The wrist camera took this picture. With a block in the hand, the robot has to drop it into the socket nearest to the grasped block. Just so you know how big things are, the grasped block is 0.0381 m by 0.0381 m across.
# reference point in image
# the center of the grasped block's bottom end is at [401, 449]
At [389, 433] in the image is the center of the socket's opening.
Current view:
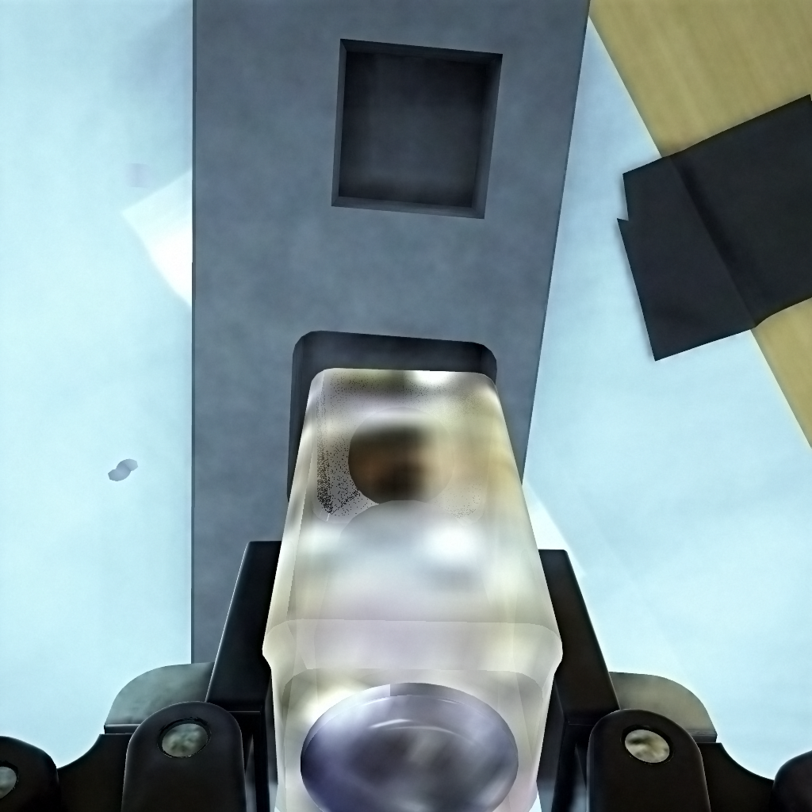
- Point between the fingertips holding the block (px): [406, 590]
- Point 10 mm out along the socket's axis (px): [389, 450]
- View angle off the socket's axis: 20°
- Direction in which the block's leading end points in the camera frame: [-0.02, -0.47, 0.88]
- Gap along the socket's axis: 4.8 mm
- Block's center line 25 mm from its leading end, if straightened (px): [403, 499]
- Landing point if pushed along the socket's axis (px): [400, 440]
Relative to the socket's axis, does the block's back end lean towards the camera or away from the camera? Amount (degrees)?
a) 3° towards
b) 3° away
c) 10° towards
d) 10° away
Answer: d
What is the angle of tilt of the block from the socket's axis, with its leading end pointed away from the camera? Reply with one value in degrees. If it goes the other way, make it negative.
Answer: -10
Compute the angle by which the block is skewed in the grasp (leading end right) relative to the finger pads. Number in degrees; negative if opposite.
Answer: -1
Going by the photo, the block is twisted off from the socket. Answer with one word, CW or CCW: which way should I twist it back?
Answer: CW
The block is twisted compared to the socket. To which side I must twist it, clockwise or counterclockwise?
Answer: Clockwise
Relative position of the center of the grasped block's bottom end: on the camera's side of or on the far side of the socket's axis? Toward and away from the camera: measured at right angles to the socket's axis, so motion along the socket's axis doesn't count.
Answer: Far side
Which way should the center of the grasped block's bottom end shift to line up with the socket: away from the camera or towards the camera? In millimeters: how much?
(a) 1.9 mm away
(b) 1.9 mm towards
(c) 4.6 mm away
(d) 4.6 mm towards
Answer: b
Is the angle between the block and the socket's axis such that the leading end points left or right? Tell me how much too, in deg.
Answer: 0°
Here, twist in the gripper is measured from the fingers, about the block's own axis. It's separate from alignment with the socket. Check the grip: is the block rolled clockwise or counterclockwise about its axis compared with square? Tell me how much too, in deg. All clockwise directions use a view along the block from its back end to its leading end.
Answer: 1° clockwise
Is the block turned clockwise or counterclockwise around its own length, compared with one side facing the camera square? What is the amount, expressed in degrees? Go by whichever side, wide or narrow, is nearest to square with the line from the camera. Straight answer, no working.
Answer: 4° clockwise
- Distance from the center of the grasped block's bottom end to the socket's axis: 3.0 mm
